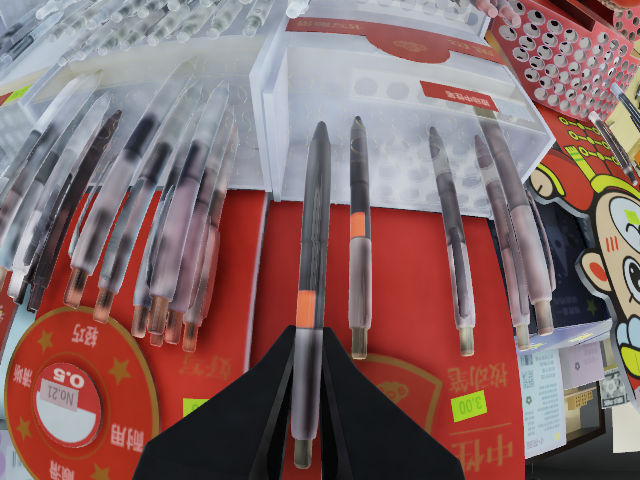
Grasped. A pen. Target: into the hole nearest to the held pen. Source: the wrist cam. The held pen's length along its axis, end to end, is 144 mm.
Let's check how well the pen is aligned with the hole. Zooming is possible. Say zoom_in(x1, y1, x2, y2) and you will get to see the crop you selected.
zoom_in(280, 90, 380, 190)
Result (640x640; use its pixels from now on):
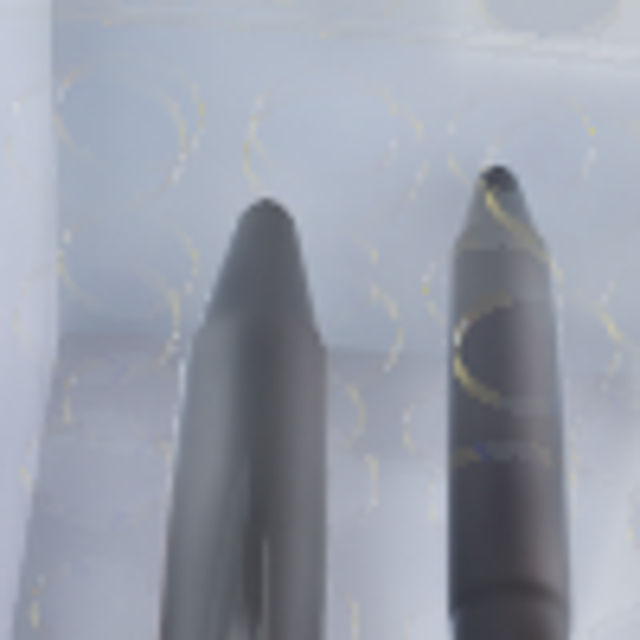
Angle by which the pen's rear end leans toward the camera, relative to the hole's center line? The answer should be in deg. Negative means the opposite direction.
-14
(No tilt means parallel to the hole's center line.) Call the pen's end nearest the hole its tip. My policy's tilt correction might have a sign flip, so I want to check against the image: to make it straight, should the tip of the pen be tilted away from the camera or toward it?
The tip should be tilted away from the camera.
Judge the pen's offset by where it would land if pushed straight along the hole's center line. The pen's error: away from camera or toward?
Away from the camera.
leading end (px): (267, 208)
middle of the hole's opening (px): (334, 163)
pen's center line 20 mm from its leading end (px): (252, 440)
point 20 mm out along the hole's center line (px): (329, 343)
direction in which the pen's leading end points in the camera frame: [0.05, -0.96, 0.29]
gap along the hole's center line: 0.21 cm
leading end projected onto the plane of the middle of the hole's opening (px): (268, 191)
